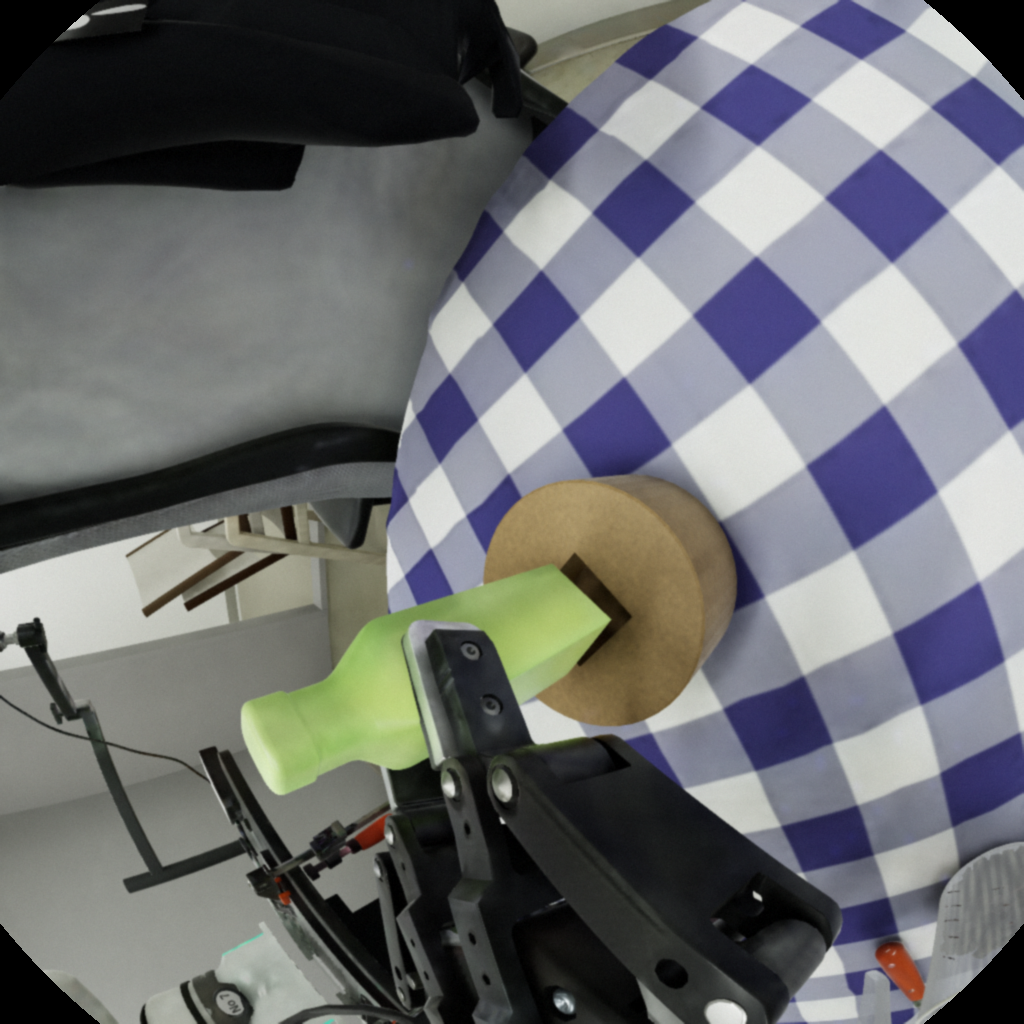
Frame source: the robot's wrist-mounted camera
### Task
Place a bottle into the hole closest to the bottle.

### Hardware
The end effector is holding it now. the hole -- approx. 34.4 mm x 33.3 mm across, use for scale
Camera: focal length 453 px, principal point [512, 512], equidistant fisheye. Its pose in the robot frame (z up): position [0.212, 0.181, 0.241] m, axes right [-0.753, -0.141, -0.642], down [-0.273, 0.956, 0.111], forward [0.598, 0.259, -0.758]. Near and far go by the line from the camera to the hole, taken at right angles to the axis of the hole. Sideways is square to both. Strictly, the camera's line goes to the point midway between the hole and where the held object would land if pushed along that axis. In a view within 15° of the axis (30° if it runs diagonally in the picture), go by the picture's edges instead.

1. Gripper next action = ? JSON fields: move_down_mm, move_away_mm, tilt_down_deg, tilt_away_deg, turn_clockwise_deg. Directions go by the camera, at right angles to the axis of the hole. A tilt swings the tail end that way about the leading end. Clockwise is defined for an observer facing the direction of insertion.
{"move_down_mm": 0.2, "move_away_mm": -2.5, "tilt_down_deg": 0, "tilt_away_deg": 0, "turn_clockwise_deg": 6}

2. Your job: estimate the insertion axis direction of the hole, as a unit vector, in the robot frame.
[0.00, 0.00, -1.00]

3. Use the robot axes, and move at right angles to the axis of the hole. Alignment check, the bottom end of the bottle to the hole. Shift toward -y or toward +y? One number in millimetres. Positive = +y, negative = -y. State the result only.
-1.7

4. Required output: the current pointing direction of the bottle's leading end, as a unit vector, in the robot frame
[0.01, 0.01, -1.00]

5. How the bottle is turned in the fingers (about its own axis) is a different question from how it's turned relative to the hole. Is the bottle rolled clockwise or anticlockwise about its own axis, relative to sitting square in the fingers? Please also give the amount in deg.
Anticlockwise, 3 degrees

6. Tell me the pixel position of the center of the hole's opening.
[577, 611]

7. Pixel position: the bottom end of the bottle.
[563, 618]

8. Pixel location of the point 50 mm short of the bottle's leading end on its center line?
[472, 664]

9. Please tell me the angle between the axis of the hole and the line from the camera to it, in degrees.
37 degrees

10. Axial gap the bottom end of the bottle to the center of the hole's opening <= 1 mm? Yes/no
No

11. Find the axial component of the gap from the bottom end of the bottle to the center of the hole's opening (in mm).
6.6 mm

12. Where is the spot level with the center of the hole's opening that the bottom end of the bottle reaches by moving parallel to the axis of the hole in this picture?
[573, 613]
